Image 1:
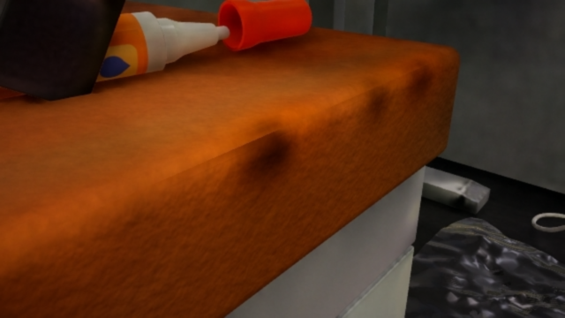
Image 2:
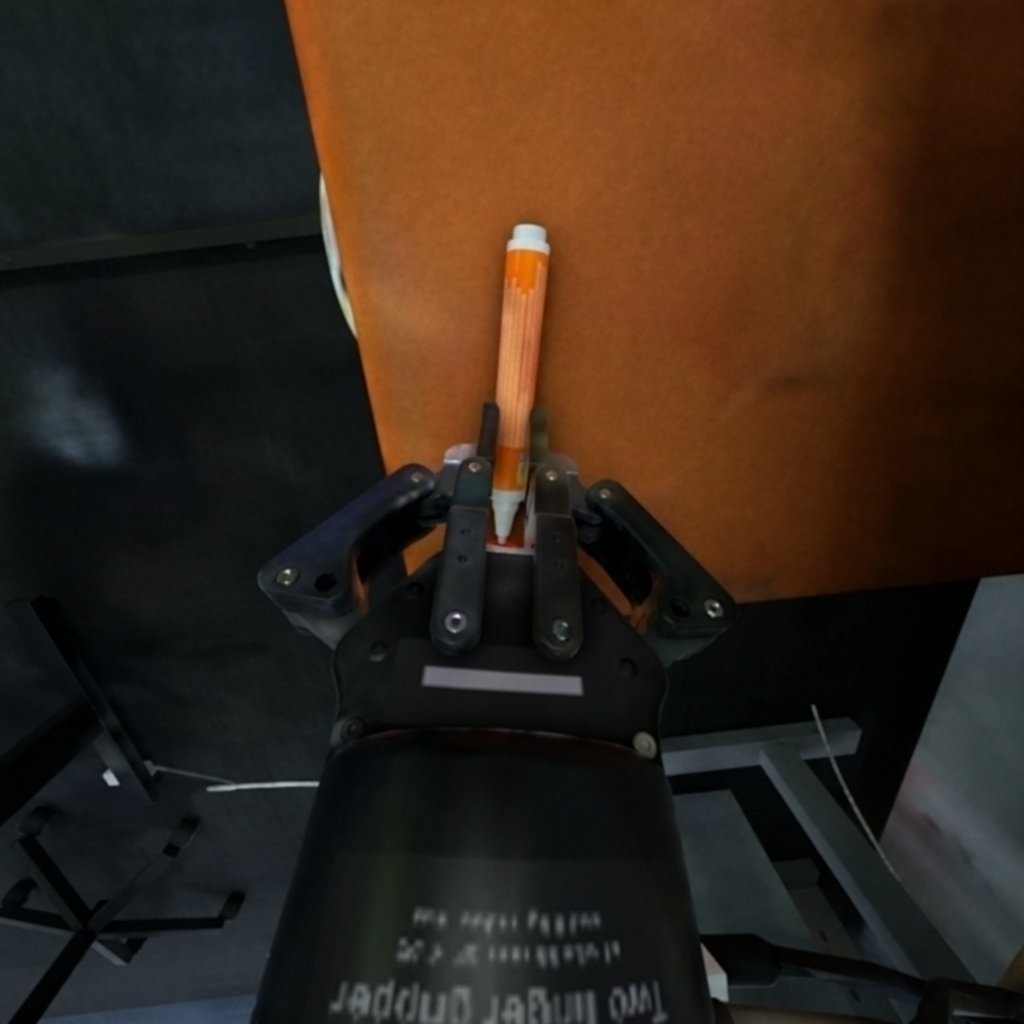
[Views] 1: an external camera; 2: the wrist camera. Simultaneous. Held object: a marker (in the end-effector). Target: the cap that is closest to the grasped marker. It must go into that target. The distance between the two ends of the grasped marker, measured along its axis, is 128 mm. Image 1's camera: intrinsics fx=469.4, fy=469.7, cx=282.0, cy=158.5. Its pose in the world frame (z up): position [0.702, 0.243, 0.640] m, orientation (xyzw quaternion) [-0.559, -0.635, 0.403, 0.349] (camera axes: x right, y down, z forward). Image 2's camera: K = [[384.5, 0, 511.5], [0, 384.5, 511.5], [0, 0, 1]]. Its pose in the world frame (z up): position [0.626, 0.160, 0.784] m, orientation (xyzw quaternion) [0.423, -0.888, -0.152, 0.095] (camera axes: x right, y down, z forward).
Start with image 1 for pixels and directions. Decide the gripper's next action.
It's lined up and straight, so push it straight in.

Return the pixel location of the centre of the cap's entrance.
(230, 26)

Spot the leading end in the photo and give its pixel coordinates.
(227, 31)

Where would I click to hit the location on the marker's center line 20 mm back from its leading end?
(166, 40)

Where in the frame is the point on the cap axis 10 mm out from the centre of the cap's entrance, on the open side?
(201, 30)

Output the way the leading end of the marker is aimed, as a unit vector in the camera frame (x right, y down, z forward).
[0.78, -0.27, 0.56]

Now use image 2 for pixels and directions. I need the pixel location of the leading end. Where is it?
(501, 543)

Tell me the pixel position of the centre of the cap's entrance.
(501, 546)

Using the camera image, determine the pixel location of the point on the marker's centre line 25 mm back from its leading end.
(506, 494)

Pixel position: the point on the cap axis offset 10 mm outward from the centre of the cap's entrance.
(503, 527)

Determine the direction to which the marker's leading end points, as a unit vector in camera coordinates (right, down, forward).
[-0.09, 0.93, 0.35]

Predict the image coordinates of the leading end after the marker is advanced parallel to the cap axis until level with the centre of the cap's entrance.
(501, 545)

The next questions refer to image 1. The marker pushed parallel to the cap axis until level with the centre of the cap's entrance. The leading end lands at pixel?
(230, 31)

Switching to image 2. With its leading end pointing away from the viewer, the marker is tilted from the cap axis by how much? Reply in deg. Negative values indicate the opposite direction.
0

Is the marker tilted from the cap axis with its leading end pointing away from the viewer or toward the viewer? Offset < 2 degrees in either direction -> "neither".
neither
